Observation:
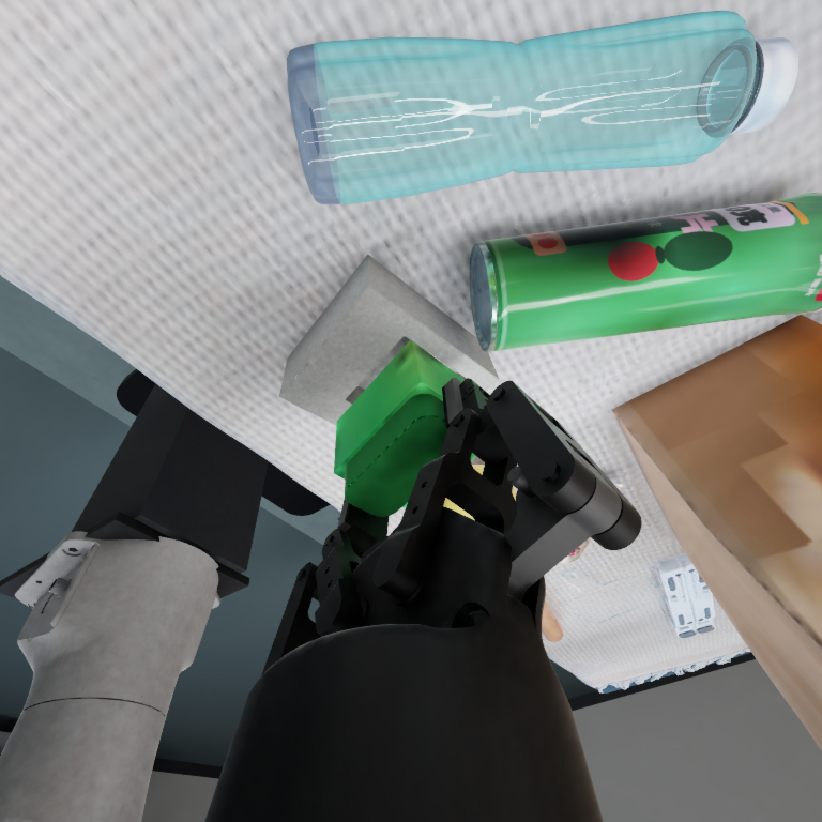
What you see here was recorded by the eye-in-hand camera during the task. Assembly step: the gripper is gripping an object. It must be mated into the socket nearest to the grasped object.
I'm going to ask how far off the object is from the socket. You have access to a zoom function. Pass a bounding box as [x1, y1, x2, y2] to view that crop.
[200, 110, 610, 520]
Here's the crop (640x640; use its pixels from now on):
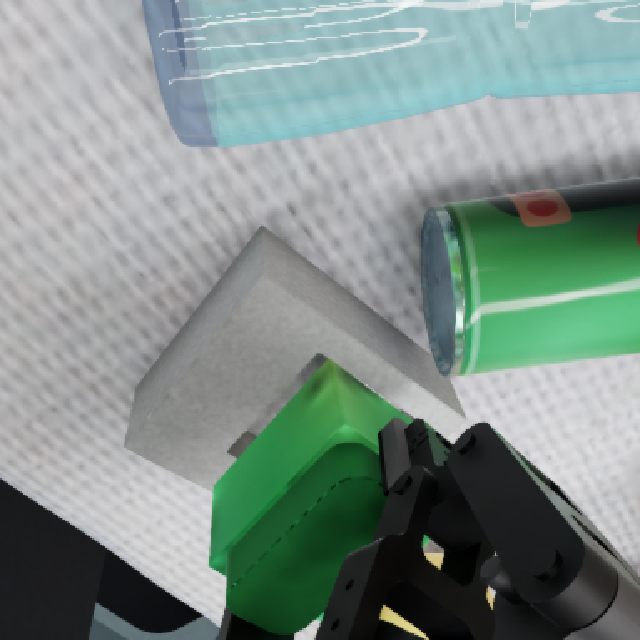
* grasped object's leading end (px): (337, 472)
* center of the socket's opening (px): (327, 439)
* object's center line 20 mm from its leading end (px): (344, 507)
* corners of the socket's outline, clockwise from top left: (318, 351), (428, 427), (334, 512), (225, 452)
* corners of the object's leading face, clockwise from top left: (328, 357), (461, 457), (344, 564), (211, 487)
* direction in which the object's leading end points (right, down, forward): [-0.11, -0.57, 0.82]
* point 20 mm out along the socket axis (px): (332, 469)
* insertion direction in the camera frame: [-0.10, -0.65, 0.75]
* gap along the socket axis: 55.3 mm
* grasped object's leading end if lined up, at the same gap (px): (341, 530)
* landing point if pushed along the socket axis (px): (323, 383)

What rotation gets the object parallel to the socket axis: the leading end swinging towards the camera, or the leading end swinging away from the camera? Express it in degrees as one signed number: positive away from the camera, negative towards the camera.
-6

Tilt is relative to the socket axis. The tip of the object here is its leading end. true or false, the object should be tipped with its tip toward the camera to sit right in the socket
true

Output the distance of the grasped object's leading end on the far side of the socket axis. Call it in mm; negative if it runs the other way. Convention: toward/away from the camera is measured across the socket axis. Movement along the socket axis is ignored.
-29.2

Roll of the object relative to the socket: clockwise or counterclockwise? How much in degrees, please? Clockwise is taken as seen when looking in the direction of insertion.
1° clockwise
